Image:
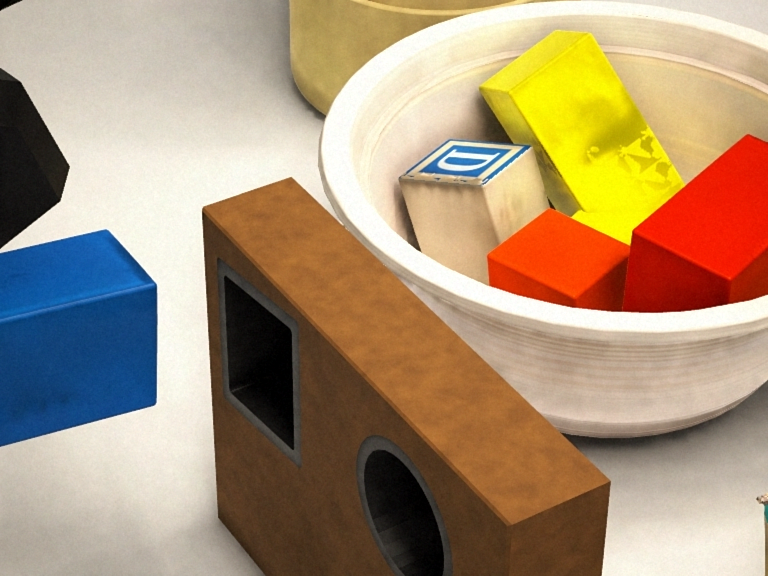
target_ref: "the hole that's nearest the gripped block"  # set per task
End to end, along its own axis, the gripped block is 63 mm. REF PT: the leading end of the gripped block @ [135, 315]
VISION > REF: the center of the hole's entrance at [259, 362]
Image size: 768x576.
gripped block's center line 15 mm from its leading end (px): [70, 331]
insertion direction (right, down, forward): [0.85, -0.32, 0.43]
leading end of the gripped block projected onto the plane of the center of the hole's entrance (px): [237, 279]
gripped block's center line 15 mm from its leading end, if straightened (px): [72, 338]
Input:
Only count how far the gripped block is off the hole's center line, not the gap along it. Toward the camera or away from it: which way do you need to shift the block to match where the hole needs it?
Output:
Away
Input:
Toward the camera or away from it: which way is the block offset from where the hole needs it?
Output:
Toward
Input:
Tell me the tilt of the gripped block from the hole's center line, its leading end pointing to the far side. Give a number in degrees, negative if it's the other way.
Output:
0
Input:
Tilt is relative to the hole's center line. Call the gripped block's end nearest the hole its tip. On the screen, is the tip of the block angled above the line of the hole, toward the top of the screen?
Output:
No
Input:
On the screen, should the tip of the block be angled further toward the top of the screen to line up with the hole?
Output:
Yes
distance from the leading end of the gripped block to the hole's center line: 19.7 mm
